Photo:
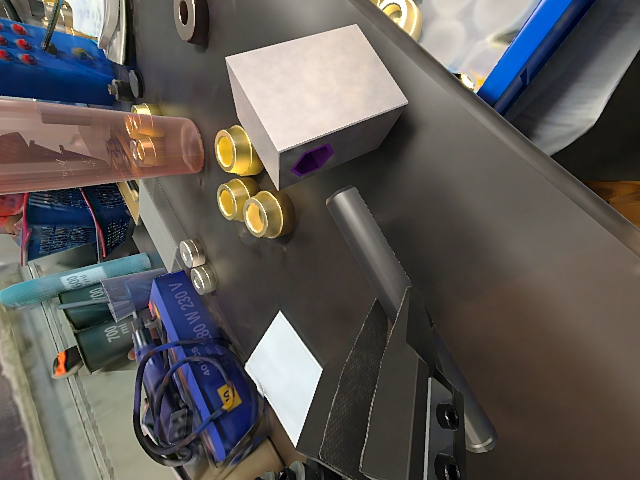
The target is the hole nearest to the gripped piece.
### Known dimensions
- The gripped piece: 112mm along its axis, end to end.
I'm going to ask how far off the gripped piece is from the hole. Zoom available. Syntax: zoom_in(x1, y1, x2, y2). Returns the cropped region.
zoom_in(200, 40, 440, 280)
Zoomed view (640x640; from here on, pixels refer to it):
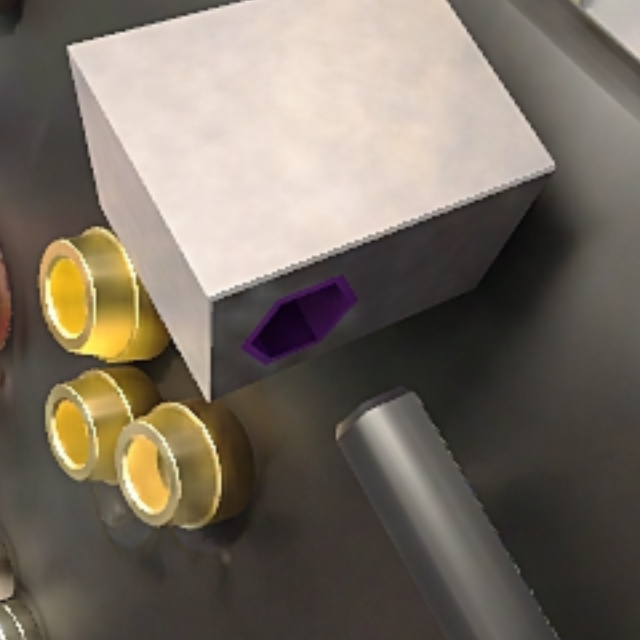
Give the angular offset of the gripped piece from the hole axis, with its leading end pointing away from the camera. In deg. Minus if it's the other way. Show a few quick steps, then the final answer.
If it were straight, the gripped piece would be seen about 76° from end-on
It's seen about 75° from end-on
Its back end leans 76 - 75 = 1° towards the camera, so its leading end points away from the camera
=> +1
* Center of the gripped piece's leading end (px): x=373, y=409
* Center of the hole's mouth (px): x=301, y=323
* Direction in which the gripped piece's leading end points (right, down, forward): [-0.47, -0.87, 0.14]
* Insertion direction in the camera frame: [-0.48, -0.87, 0.13]
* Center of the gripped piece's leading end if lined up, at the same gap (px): x=357, y=419
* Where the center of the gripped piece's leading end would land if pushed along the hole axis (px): x=316, y=313
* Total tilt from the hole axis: 1°
